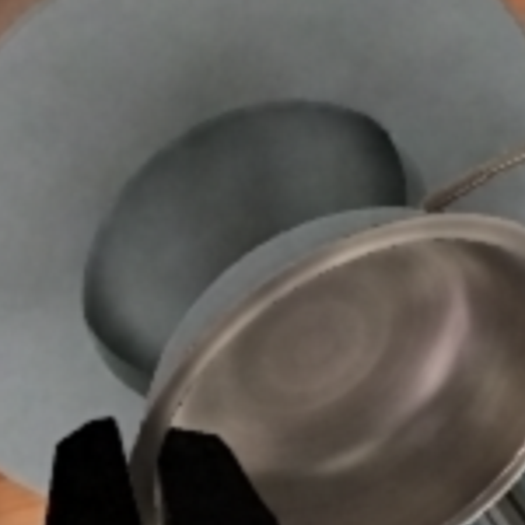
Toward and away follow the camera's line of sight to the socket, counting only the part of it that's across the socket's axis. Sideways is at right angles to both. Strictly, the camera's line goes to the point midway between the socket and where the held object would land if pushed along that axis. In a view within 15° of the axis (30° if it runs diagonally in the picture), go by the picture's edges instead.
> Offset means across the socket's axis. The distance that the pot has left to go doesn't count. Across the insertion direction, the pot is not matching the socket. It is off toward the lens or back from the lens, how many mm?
Back from the lens, 11.4 mm.
